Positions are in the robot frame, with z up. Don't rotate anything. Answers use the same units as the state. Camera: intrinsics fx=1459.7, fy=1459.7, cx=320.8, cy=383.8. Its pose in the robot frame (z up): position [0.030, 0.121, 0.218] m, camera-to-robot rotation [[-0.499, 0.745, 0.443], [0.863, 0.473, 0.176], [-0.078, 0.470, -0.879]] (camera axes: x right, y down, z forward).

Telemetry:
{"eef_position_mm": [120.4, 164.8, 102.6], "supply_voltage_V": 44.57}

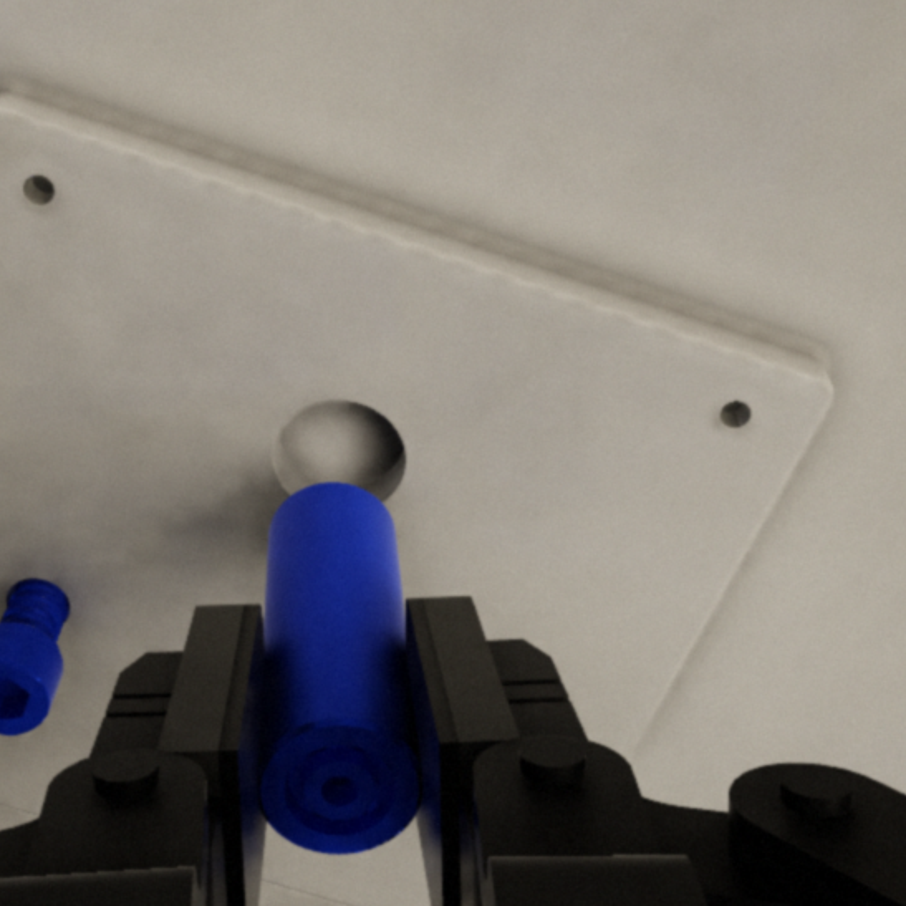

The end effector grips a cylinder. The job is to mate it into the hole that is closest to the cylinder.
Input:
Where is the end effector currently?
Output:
[120.4, 164.8, 102.6]
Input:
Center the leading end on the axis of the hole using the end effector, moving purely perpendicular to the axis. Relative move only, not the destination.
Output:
[-4.8, -2.6, 0.0]
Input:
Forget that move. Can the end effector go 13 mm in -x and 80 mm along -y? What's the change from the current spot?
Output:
[-13.0, -80.0, 0.0]
